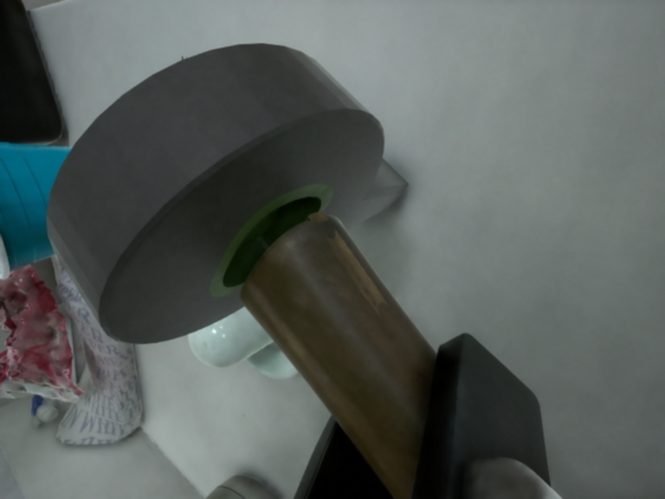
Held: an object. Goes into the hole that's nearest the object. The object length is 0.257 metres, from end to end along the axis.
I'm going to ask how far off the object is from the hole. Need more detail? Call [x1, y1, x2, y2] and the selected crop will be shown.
[100, 159, 440, 499]
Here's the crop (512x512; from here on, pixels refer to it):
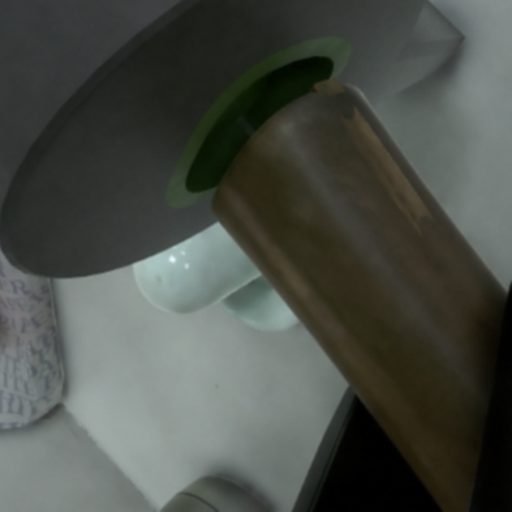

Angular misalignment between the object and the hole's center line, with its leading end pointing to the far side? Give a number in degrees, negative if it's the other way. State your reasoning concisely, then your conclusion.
If it were straight, the object would be seen about 73° from end-on
It's seen about 73° from end-on
Its rear end leans 73 - 73 = 0°
Answer: 0

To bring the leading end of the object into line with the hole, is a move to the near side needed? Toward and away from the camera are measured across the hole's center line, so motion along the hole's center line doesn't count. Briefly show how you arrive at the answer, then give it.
Leading end at (278, 143), hole at (261, 128)
Gap along the axis ≈ 5.3 mm
Pushed straight in, it lands at (260, 121)
Its miss has a component of 5.7 px to the near side
Scale that way ≈ 1.9 px/mm
Offset = 5.7 / 1.9 = 3.0 mm
Answer: No

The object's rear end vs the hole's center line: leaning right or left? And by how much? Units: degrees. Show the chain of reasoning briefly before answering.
Leading end at (278, 143)
30 mm back along its center line: (389, 282)
If it were straight, that would be at (392, 280)
The difference has a component of 3.4 px left
At about 6.22 px/mm, that's 3.4 / 6.22 = 0.5 mm
Its rear end leans asin(0.5 / 30) = 1° that way, so its leading end points right
Answer: Left, 1 degree

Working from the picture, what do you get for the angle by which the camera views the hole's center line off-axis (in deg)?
70 degrees

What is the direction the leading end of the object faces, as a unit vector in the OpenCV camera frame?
[-0.63, -0.75, 0.21]
